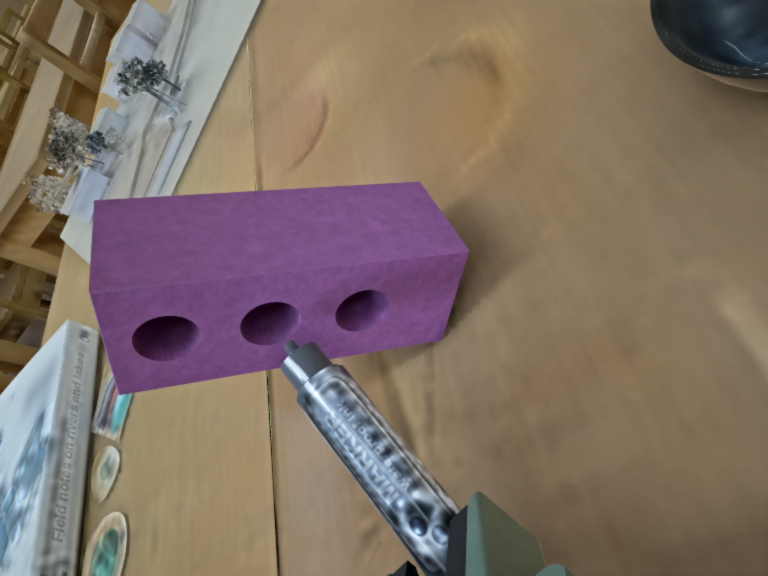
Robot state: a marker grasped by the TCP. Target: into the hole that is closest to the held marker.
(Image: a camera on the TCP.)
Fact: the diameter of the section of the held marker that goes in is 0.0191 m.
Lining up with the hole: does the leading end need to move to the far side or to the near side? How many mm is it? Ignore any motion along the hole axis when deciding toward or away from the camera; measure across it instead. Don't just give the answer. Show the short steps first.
Leading end at (286, 341), hole at (270, 324)
Gap along the axis ≈ 10.2 mm
Pushed straight in, it lands at (280, 320)
Its miss has a component of 1.0 px to the near side
Scale that way ≈ 1.95 px/mm
Offset = 1.0 / 1.95 = 0.5 mm
Answer: 0.5 mm to the far side
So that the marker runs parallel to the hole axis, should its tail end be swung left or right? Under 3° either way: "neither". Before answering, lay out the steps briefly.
Leading end at (286, 341)
50 mm back along its center line: (379, 459)
If it were straight, that would be at (324, 471)
The difference has a component of 58.9 px right
At about 3.46 px/mm, that's 58.9 / 3.46 = 17.0 mm
Its tail end leans asin(17.0 / 50) = 20° that way, so its leading end points left
Answer: Left
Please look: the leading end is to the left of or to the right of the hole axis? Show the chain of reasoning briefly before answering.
Leading end at (286, 341), hole at (270, 324)
Gap along the axis ≈ 10.2 mm
Pushed straight in, it lands at (280, 320)
Its miss has a component of 10.1 px right
Scale that way ≈ 2.9 px/mm
Offset = 10.1 / 2.9 = 3.5 mm
Answer: Right
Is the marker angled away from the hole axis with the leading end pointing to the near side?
Yes
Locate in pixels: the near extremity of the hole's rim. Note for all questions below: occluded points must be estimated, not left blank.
(264, 303)
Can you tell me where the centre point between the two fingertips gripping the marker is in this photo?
(456, 569)
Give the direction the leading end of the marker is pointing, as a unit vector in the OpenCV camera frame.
[-0.63, -0.69, 0.36]
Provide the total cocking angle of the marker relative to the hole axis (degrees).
26
